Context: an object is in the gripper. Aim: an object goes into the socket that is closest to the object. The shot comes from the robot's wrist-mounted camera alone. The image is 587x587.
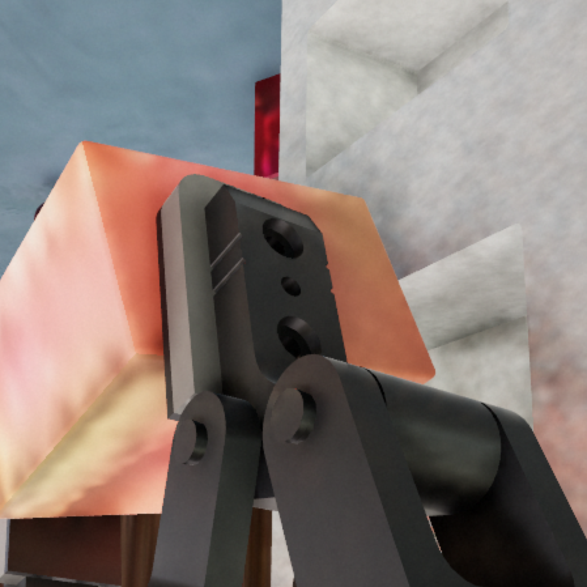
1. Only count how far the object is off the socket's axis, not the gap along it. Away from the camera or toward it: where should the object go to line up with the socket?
Toward it
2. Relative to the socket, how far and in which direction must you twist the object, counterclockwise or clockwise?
Twist it 17.3° clockwise.
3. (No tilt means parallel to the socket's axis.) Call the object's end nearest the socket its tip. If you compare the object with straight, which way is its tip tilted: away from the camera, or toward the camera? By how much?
Away from the camera, 9.4 degrees
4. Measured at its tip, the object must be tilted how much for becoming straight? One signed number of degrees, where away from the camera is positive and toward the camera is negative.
-9.4°
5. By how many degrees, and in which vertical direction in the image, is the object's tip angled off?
6.5° up
